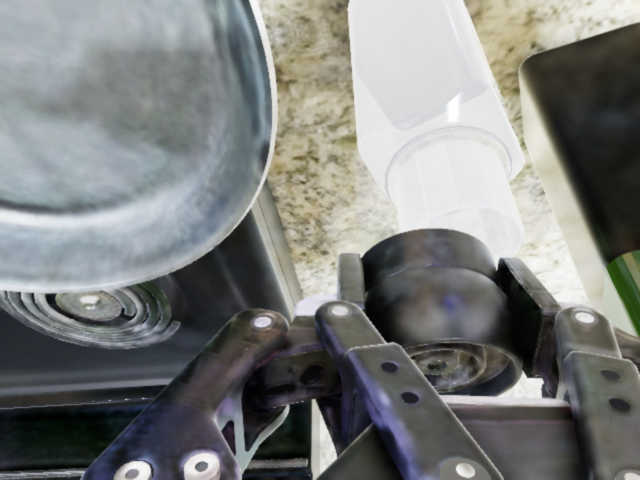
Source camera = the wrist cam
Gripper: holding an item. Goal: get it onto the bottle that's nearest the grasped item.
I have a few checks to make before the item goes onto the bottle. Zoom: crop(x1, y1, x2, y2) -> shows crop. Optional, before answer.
crop(270, 130, 580, 440)
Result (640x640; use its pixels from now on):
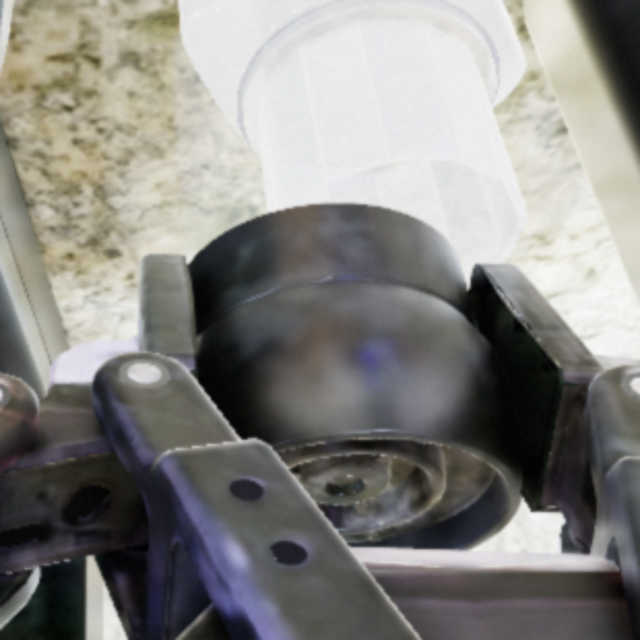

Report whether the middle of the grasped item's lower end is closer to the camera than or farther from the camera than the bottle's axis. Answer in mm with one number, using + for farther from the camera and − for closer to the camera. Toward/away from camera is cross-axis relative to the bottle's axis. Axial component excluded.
2

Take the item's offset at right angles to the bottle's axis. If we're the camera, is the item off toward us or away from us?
away from us

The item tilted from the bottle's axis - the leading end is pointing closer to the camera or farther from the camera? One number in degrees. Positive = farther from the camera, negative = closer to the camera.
1

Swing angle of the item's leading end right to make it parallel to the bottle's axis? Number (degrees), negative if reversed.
0
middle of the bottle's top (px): x=397, y=237
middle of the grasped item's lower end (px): x=316, y=295
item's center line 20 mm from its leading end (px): x=332, y=399
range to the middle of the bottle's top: 18.1 cm
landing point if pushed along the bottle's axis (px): x=310, y=259
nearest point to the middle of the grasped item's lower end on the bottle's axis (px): x=405, y=273
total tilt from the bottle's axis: 1°
